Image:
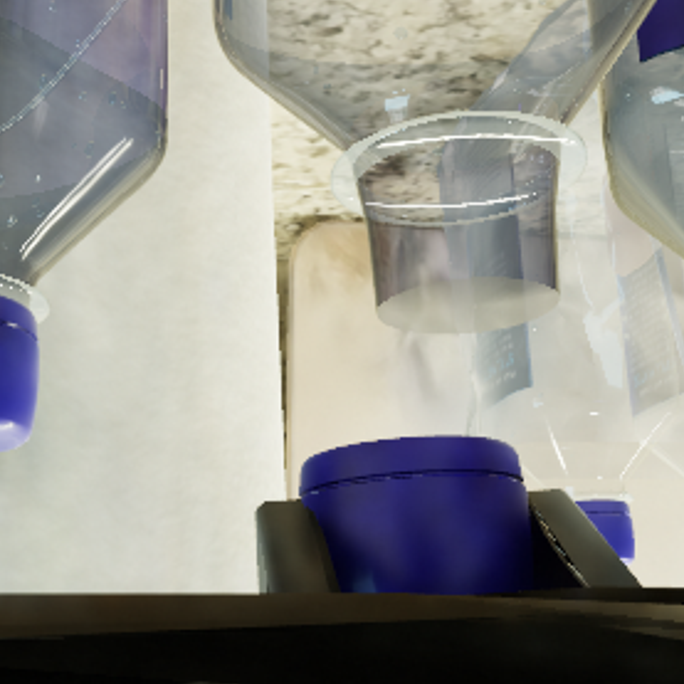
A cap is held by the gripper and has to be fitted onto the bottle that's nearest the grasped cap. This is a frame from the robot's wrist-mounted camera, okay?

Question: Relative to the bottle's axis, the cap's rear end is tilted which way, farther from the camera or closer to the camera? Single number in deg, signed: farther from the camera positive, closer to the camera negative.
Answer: 1
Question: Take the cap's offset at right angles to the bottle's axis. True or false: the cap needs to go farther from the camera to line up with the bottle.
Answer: False
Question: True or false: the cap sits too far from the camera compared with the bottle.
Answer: True
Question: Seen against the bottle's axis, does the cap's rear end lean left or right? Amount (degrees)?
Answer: 1 degree right
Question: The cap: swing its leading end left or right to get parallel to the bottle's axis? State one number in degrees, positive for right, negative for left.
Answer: 1
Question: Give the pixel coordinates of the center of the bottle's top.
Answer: (466, 308)
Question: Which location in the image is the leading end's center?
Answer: (407, 457)
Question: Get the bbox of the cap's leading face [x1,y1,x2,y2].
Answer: [299, 434, 517, 476]
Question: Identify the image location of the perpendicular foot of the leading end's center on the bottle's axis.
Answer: (476, 434)
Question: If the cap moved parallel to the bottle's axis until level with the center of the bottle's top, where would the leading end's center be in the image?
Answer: (399, 340)
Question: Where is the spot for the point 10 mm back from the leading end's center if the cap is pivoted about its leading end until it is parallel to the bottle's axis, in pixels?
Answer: (411, 530)
